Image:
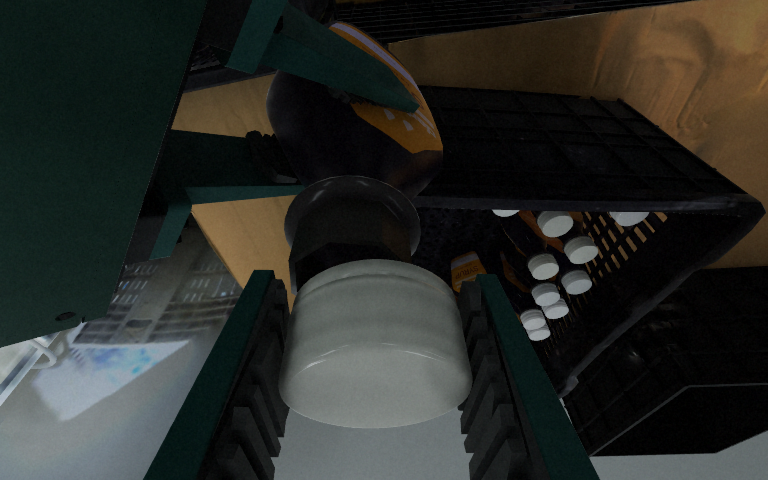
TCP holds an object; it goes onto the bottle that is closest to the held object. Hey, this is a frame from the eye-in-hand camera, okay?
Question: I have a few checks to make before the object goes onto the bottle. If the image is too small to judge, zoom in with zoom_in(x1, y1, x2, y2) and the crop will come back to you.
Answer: zoom_in(200, 110, 550, 460)
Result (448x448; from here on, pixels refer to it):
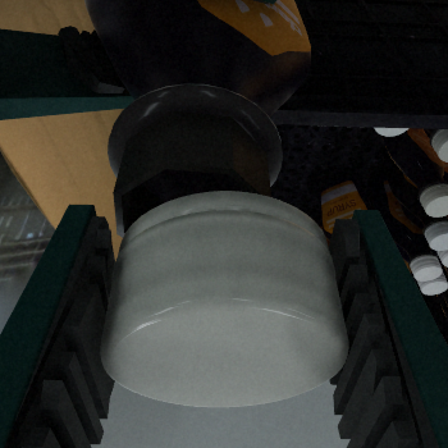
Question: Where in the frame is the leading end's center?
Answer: (224, 260)
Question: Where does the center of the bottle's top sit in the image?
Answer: (192, 220)
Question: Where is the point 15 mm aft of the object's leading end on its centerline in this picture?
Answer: (225, 343)
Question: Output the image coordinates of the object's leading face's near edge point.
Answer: (231, 188)
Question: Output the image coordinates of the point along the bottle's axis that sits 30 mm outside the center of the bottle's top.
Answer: (179, 385)
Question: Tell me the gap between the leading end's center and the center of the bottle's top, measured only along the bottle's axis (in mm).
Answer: 9 mm
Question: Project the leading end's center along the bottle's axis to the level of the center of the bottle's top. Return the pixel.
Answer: (224, 221)
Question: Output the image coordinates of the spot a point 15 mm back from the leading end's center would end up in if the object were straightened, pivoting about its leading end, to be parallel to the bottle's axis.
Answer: (223, 343)
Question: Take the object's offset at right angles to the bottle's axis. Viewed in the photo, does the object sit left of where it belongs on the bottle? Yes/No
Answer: No
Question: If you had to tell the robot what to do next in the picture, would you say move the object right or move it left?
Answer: I'd say move it left.
